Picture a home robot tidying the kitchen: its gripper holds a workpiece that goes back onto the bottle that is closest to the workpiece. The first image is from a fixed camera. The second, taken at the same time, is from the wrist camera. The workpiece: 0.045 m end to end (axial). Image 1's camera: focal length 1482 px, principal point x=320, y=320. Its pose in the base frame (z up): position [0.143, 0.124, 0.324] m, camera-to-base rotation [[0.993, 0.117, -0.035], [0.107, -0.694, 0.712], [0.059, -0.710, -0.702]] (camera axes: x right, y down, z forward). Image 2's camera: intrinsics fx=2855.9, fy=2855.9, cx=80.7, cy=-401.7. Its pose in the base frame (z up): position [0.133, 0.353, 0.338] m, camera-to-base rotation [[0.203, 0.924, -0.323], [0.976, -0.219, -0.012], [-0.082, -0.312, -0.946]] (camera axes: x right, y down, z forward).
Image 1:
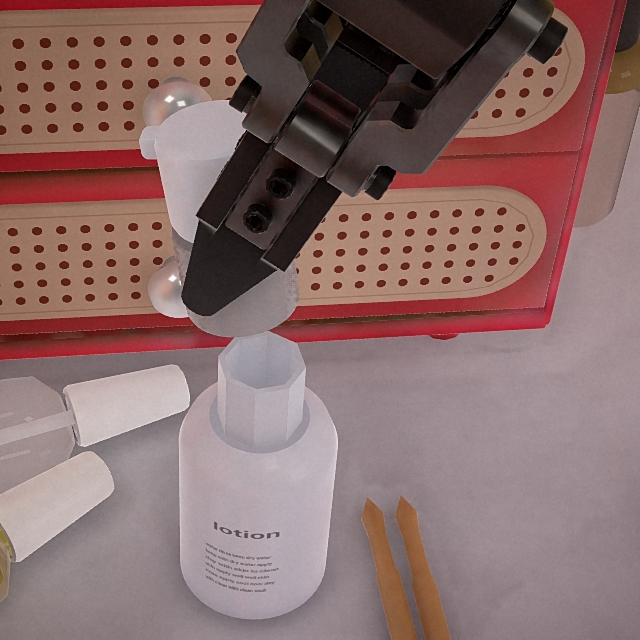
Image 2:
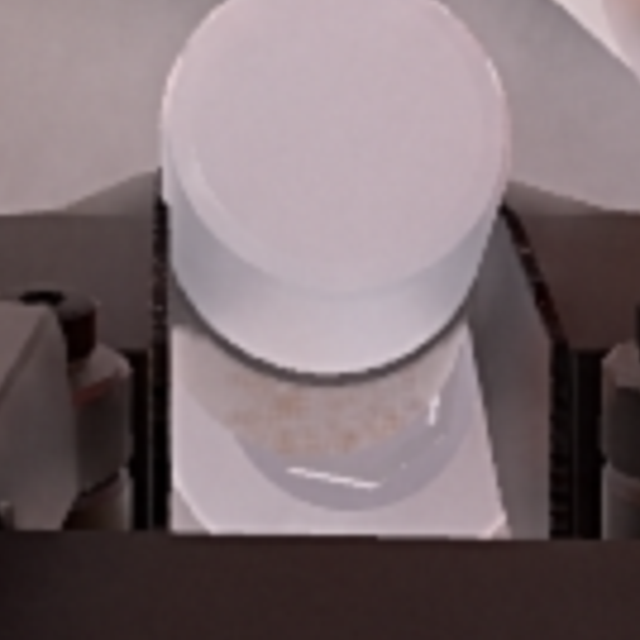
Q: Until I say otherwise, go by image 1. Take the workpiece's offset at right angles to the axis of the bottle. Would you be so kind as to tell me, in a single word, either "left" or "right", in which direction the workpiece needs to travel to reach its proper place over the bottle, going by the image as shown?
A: right

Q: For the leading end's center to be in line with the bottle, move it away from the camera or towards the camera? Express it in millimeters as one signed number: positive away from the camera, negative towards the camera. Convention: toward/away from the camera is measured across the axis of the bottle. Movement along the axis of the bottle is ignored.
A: 2.0

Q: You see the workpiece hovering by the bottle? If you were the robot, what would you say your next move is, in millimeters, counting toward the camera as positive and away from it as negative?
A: -2.0 mm

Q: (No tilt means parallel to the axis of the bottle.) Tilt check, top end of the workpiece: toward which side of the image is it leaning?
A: Left

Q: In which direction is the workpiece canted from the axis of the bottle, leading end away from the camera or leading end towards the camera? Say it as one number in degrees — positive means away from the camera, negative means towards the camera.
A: -6

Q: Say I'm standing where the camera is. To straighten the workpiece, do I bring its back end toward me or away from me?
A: Toward

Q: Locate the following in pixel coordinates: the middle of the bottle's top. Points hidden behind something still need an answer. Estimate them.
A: x=262, y=361

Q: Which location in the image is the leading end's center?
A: x=243, y=303

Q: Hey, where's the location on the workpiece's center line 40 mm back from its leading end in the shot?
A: x=215, y=147

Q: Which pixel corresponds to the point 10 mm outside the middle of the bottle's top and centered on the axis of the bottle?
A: x=263, y=331

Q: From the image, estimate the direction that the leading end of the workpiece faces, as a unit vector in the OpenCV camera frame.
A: [0.11, 0.78, 0.62]

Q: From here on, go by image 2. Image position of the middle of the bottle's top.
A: x=349, y=366

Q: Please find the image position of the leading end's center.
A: x=309, y=303

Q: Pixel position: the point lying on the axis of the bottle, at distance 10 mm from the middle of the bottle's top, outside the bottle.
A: x=350, y=359

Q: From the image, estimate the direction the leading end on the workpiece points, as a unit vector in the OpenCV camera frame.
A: [0.03, 0.49, 0.87]

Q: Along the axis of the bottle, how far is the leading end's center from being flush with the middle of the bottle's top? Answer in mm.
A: 20.3 mm

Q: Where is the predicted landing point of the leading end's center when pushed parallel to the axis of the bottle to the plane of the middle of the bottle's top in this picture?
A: x=311, y=321

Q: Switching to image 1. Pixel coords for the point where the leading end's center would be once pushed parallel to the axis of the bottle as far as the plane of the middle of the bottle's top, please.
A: x=241, y=367

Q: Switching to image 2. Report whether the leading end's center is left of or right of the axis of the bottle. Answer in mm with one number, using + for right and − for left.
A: -3.3

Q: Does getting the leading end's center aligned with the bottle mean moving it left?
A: no
